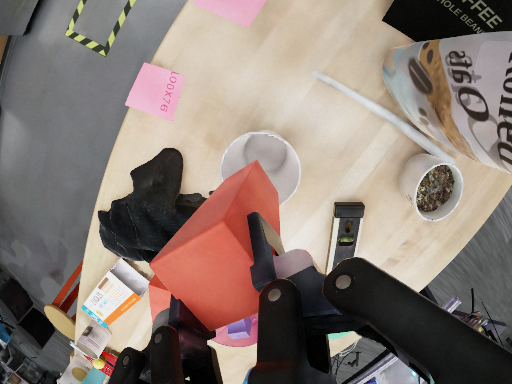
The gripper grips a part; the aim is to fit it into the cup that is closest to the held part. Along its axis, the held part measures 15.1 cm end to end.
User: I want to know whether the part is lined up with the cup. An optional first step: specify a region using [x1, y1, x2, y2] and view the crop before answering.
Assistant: [190, 70, 410, 290]
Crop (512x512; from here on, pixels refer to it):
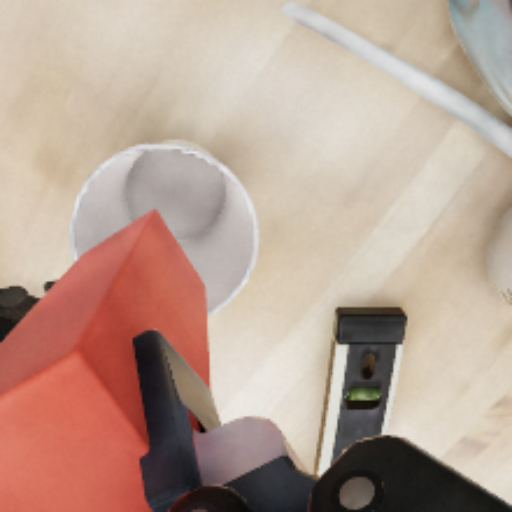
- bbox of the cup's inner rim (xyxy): [73, 149, 253, 322]
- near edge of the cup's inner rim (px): [188, 152]
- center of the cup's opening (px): [161, 240]
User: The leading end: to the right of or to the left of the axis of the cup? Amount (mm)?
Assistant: left, 4 mm
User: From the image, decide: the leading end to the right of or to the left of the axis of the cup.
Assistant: left
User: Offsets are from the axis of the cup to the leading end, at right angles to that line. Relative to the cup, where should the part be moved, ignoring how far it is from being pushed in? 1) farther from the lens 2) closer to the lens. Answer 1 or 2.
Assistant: 2
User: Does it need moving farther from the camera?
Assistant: No.
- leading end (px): [143, 270]
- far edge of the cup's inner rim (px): [138, 319]
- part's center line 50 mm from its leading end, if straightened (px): [125, 328]
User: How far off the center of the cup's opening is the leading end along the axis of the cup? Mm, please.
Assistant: Can't tell exactly from this far: roughly 1 to 26 mm. A closer look would help.
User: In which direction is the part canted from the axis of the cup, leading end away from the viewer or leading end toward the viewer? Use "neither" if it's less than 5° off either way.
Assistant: away
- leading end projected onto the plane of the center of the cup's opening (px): [147, 257]
